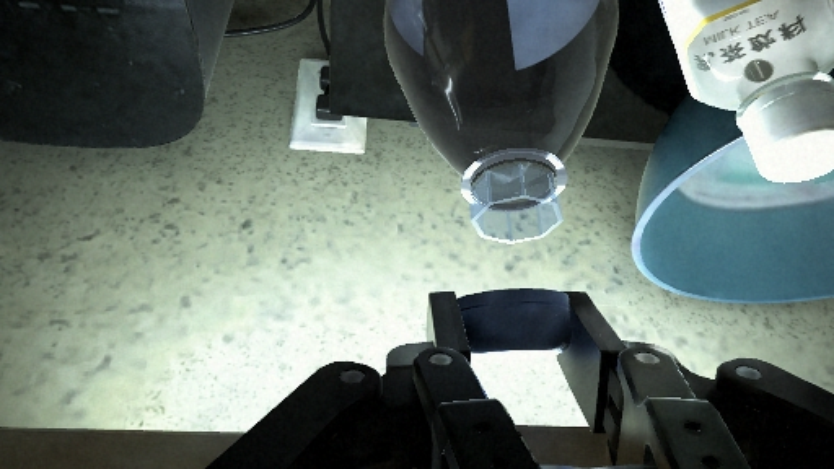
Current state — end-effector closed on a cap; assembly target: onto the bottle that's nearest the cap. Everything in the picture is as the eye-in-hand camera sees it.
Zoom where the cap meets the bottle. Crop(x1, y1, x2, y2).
crop(370, 170, 600, 400)
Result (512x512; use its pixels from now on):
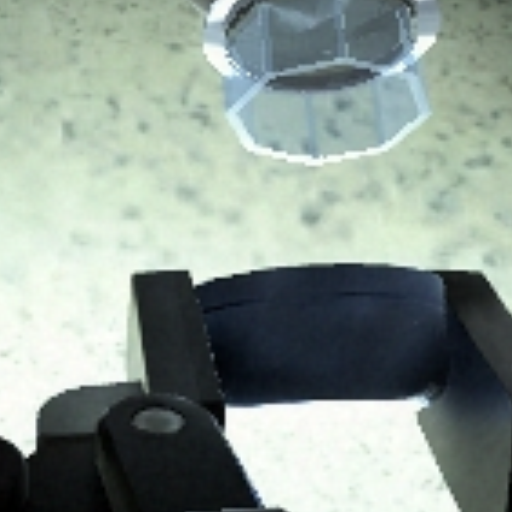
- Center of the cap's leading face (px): [309, 289]
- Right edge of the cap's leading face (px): [443, 281]
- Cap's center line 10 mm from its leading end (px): [316, 370]
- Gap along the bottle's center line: 23.9 mm
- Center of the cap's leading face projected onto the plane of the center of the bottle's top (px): [296, 125]
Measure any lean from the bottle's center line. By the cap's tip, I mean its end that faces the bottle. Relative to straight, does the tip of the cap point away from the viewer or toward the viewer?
toward
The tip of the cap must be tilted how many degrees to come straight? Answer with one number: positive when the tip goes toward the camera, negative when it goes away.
-13°
